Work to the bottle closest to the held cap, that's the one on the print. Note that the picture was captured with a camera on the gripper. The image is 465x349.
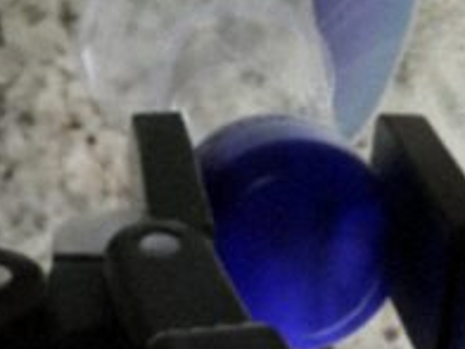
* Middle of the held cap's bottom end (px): (271, 213)
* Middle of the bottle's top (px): (242, 132)
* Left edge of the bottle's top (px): (164, 136)
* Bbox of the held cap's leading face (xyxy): [168, 111, 373, 312]
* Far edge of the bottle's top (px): (246, 201)
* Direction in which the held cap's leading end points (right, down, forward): [-0.04, -0.15, 0.99]
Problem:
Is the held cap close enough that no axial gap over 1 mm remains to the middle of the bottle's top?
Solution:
No
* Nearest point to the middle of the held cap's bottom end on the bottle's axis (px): (244, 190)
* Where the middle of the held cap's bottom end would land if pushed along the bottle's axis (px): (267, 153)
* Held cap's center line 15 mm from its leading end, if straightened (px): (275, 269)
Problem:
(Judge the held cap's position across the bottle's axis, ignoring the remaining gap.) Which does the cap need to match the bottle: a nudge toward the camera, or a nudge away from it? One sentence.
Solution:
It needs a nudge toward the camera.
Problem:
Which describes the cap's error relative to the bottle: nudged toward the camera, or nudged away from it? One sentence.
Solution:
It's nudged away from the camera.
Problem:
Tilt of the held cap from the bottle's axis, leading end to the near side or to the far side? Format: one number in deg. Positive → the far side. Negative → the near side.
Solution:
14
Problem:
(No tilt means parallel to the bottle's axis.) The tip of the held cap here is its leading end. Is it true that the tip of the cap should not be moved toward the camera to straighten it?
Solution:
No
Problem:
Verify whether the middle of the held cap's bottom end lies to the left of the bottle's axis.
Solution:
No
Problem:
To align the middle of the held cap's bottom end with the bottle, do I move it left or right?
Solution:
Left
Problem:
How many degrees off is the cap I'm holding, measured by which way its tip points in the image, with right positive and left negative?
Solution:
-9°
